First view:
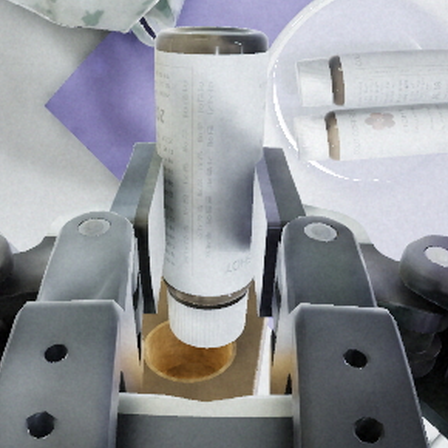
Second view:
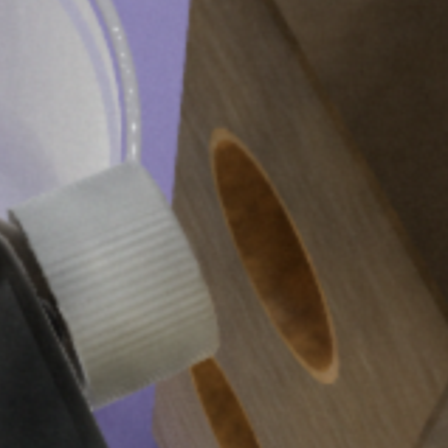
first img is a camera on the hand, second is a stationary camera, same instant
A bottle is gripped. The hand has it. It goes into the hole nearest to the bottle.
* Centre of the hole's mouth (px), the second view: (271, 255)
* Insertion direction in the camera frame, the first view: [0.01, 0.83, 0.56]
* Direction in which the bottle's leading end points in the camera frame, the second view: [0.90, -0.38, 0.19]

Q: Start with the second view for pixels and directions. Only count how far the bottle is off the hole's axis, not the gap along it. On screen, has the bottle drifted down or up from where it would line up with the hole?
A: Up

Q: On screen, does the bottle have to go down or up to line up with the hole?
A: Down
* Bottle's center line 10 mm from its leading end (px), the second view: (83, 295)
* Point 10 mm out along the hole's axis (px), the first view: (188, 321)

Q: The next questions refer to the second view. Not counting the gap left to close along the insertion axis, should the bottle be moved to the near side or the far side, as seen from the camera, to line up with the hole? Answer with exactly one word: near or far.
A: near
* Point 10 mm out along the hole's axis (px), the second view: (179, 297)
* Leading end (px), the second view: (177, 254)
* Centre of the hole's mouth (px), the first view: (189, 347)
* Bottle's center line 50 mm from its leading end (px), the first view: (209, 152)
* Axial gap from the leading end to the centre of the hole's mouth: 8 mm
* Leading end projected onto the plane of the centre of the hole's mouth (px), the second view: (247, 223)
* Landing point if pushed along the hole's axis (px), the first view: (207, 343)

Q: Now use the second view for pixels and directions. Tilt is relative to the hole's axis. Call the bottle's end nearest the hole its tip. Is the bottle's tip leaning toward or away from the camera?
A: It's leaning toward the camera.

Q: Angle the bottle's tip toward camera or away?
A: away
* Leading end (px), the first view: (207, 323)
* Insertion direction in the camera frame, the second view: [0.90, -0.38, 0.23]
